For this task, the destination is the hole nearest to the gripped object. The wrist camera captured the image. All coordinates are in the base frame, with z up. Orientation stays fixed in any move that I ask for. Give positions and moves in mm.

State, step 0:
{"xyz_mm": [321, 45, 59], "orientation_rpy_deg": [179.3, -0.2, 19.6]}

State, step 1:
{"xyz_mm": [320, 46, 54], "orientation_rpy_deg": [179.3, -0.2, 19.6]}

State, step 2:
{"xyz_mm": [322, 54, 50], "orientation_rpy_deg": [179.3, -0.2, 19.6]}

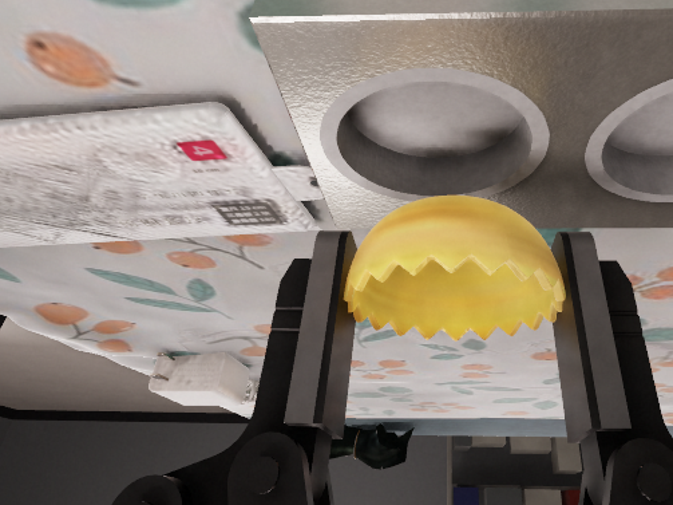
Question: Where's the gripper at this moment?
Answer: [322, 54, 50]
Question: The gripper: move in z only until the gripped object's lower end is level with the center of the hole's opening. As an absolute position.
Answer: [322, 54, 35]
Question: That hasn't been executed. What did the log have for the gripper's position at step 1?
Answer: [320, 46, 54]
